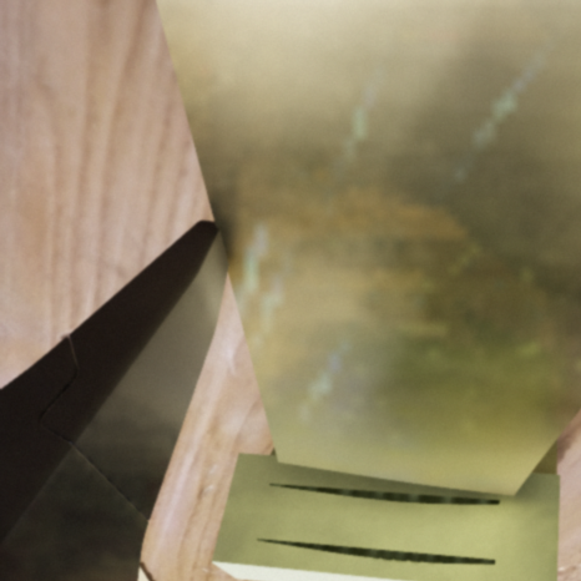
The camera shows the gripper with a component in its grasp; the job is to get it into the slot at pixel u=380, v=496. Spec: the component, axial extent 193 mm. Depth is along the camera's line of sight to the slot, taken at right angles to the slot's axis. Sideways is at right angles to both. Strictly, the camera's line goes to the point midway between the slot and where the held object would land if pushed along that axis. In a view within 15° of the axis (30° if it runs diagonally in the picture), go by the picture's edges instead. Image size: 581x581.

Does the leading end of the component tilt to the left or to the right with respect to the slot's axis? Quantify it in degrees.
10° left
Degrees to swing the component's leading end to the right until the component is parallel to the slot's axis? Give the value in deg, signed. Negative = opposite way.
+10
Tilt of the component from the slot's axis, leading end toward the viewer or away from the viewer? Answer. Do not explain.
Away
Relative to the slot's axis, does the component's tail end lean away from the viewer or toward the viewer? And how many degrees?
8° toward
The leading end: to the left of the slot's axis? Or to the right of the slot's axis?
Right
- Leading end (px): [396, 479]
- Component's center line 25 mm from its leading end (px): [401, 454]
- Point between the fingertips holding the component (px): [449, 263]
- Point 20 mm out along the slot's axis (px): [370, 475]
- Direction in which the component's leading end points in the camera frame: [-0.07, 0.41, 0.91]
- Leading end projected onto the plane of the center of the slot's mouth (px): [400, 490]
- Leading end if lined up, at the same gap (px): [375, 485]
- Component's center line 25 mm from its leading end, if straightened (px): [384, 450]
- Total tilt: 13°
